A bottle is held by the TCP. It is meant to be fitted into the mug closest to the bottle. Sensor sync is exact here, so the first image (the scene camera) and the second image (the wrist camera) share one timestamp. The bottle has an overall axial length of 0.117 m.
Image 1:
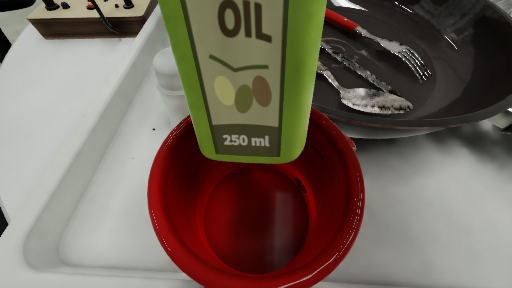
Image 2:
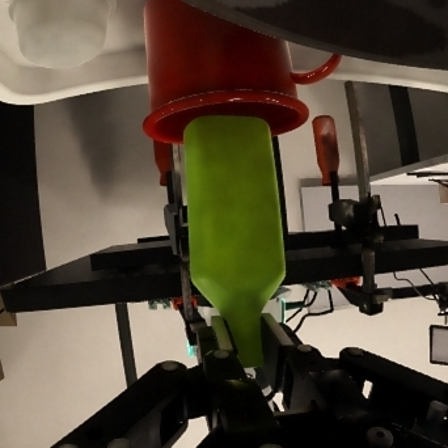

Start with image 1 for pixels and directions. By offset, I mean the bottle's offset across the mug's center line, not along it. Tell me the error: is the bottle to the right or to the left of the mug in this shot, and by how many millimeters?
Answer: To the left, 1 millimeter
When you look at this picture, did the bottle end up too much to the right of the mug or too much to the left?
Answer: left
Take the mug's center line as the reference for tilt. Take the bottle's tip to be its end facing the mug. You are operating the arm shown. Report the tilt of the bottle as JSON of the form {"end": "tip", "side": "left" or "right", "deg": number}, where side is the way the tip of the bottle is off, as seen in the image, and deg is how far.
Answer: {"end": "tip", "side": "right", "deg": 2.3}
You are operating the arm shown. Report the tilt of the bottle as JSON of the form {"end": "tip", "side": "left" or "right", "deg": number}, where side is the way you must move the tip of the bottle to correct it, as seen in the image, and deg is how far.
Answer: {"end": "tip", "side": "left", "deg": 2.3}
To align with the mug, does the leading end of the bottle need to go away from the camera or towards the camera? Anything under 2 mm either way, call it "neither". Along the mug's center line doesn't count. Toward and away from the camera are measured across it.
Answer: Towards
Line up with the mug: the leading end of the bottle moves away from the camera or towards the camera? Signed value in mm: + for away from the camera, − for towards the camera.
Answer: -11
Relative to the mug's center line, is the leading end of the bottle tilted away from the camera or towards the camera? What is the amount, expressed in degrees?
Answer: Towards, 15.8°
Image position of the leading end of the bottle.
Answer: [252, 139]
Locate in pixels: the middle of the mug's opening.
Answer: [255, 167]
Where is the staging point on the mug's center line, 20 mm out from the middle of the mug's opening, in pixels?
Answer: [255, 141]
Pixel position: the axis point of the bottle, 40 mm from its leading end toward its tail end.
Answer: [246, 38]
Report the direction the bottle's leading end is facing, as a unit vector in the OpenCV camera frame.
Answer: [0.04, 0.75, 0.66]
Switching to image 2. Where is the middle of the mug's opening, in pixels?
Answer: [226, 126]
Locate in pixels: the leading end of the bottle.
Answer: [226, 130]
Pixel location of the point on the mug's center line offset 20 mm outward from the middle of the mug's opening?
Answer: [230, 161]
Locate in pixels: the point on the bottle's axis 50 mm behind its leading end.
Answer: [234, 221]
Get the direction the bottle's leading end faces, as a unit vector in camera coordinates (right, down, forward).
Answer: [-0.04, -0.99, 0.14]
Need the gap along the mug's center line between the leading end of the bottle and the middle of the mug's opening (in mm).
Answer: 5 mm
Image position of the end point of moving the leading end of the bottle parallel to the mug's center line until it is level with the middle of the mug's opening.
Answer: [225, 120]
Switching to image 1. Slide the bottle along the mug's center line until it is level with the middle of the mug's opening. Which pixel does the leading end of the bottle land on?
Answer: [252, 145]
